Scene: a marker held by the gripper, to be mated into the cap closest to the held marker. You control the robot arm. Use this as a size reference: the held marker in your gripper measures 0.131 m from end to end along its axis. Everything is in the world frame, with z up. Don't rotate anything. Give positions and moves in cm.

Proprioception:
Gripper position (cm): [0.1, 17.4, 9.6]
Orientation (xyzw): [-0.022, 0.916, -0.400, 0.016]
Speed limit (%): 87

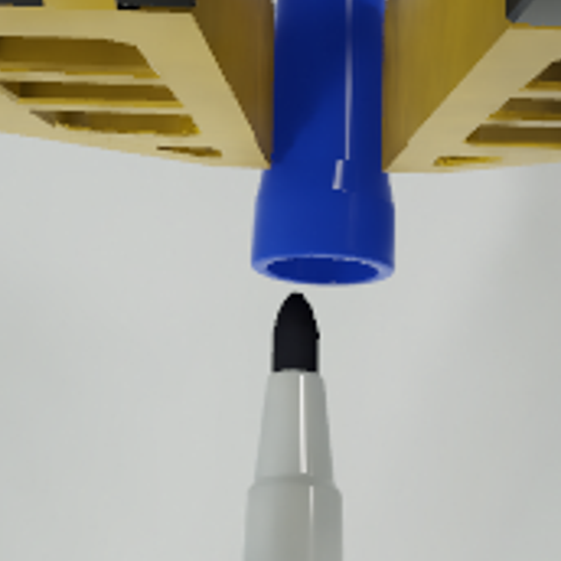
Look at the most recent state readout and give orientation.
[-0.022, 0.916, -0.400, 0.016]
